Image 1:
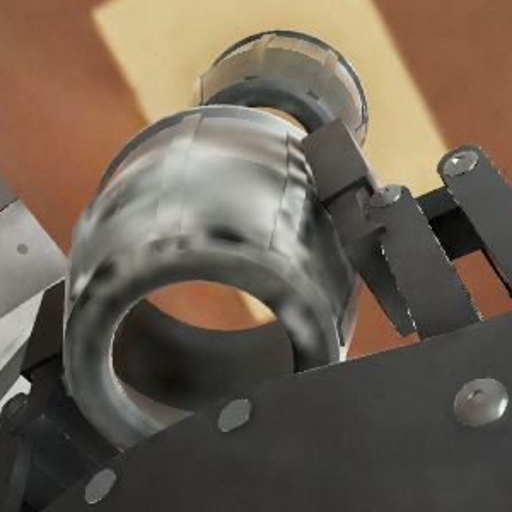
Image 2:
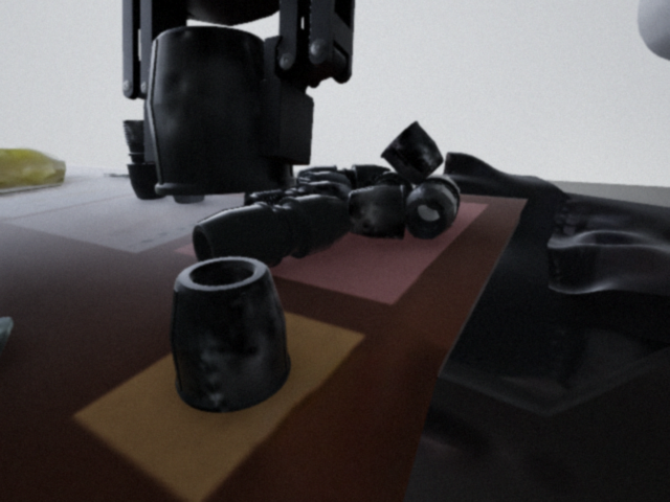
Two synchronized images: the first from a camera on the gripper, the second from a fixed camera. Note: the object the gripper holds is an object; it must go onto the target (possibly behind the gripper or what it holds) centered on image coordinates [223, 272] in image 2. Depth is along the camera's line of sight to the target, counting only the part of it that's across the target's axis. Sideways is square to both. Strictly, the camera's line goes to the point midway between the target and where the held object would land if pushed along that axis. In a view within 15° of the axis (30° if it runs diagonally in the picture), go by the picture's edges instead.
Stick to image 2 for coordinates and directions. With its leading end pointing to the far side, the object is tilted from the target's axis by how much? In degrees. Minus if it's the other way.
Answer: -6.0

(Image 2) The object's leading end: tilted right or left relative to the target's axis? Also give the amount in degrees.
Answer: right, 0.3°
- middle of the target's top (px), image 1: [261, 160]
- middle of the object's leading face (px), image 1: [224, 232]
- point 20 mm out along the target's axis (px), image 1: [249, 187]
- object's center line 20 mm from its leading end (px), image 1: [216, 279]
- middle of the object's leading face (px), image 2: [229, 188]
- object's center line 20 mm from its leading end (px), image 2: [222, 128]
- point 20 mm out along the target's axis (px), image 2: [217, 221]
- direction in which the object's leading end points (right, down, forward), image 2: [0.04, 0.97, 0.25]
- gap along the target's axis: 32 mm
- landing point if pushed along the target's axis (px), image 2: [238, 271]
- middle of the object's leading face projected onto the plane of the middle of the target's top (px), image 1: [249, 182]

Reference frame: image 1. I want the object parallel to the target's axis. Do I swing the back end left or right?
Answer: left

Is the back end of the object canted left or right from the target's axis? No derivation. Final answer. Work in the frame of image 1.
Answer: right
